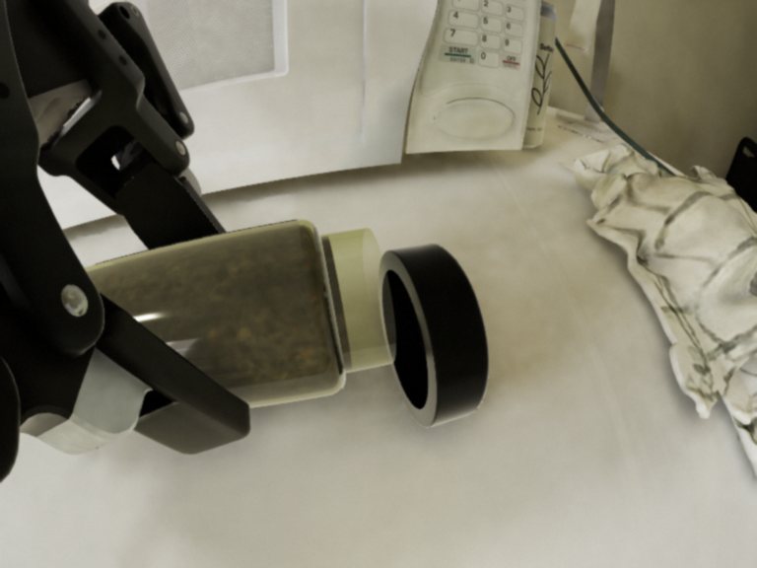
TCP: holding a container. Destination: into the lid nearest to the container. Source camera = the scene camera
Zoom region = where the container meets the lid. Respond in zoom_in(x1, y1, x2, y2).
zoom_in(140, 118, 590, 568)
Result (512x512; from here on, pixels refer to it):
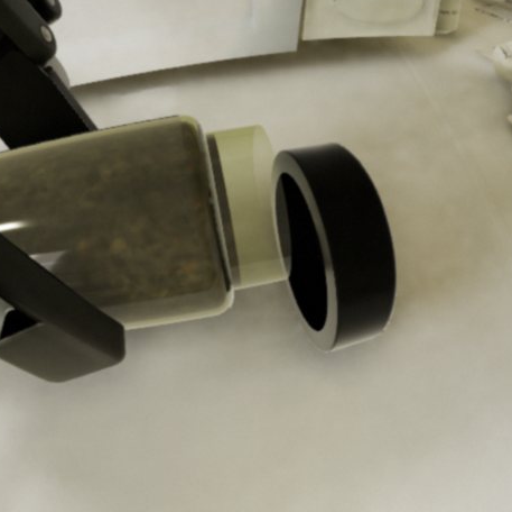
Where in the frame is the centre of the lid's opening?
(297, 252)
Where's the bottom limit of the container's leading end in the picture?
(284, 278)
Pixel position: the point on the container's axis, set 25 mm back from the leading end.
(157, 222)
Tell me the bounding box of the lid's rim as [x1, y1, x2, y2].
[275, 172, 327, 330]
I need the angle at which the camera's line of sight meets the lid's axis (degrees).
77
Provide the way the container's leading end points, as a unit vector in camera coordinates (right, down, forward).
[0.97, -0.17, 0.17]
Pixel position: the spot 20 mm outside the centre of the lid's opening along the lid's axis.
(206, 272)
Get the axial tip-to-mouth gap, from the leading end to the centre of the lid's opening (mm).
3.3
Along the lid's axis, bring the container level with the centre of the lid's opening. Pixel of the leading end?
(283, 199)
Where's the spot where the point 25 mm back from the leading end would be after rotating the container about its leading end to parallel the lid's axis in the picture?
(157, 223)
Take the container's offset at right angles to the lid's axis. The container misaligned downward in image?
No
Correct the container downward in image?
Yes
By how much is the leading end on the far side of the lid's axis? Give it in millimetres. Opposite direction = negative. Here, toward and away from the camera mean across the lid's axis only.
2.4
